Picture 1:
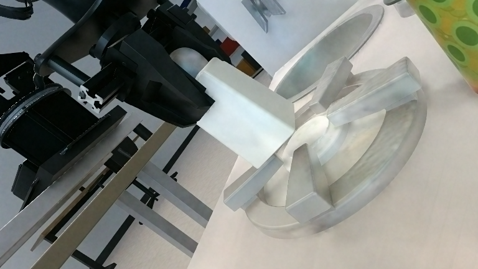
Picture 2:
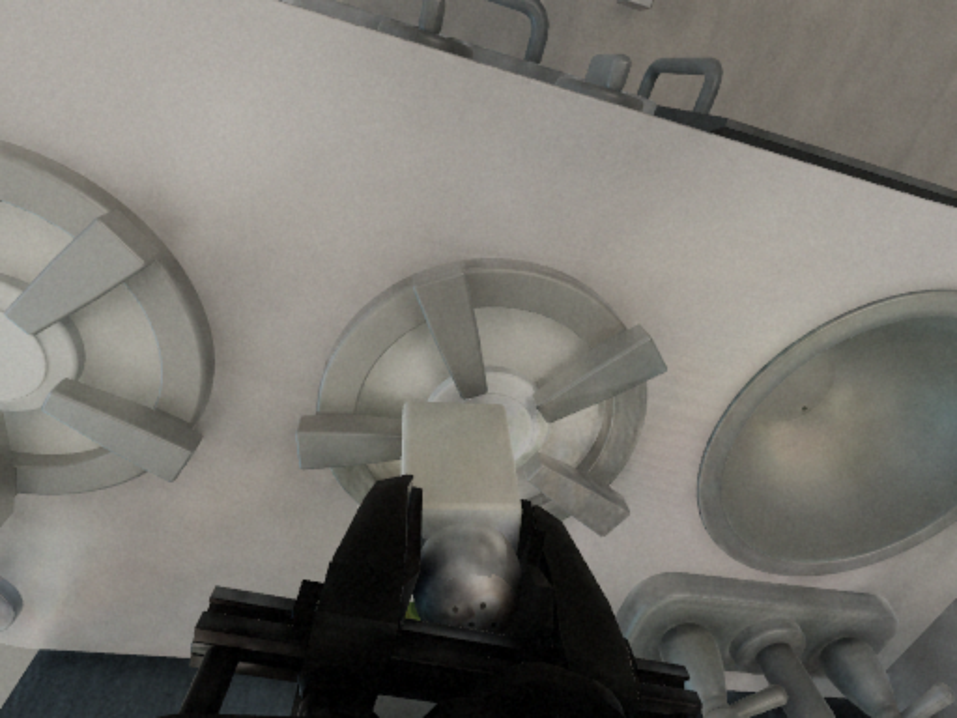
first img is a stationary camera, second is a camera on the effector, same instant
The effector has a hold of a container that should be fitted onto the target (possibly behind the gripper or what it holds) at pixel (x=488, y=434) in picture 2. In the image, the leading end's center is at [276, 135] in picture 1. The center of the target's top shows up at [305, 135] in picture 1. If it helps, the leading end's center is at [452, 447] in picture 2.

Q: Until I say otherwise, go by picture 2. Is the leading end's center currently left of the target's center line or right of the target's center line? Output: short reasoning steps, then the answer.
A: Leading end at [452, 447], target at [488, 434]
Gap along the axis ≈ 18.6 mm
Pushed straight on, it lands at [449, 417]
Its miss has a component of 35.8 px left
Scale that way ≈ 2.62 px/mm
Offset = 35.8 / 2.62 = 13.7 mm
=> left
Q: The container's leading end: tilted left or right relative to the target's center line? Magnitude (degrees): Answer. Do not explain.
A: 0°
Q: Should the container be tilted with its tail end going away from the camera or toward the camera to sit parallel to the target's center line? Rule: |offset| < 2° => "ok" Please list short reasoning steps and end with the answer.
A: Leading end at [452, 447]
50 mm back along its center line: [458, 540]
If it were straight, that would be at [463, 563]
The difference has a component of 21.4 px toward the camera
At about 2.67 px/mm, that's 21.4 / 2.67 = 8.0 mm
Its tail end leans asin(8.0 / 50) = 9° that way, so its leading end points away from the camera
=> away
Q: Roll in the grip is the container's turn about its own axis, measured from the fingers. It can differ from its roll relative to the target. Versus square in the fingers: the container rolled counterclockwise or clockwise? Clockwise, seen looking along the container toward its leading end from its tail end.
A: counterclockwise
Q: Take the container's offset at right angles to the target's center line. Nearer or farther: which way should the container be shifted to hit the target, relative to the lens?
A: Farther
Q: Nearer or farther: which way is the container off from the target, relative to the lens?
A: Nearer
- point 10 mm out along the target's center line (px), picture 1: [295, 125]
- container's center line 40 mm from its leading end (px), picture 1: [221, 98]
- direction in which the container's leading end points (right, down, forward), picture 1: [0.82, 0.54, 0.18]
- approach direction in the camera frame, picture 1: [0.72, 0.65, 0.23]
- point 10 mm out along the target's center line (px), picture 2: [491, 450]
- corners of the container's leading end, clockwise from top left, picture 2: [403, 400], [506, 403], [497, 491], [400, 490]
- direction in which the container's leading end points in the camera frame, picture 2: [-0.08, -0.33, 0.94]
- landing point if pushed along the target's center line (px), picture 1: [296, 155]
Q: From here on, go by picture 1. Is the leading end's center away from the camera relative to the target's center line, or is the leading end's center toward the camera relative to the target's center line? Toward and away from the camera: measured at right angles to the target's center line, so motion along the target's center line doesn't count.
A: toward
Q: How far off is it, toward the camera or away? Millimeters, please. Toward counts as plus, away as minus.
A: +11.6 mm
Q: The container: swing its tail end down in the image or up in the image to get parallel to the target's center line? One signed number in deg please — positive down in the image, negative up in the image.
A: -9
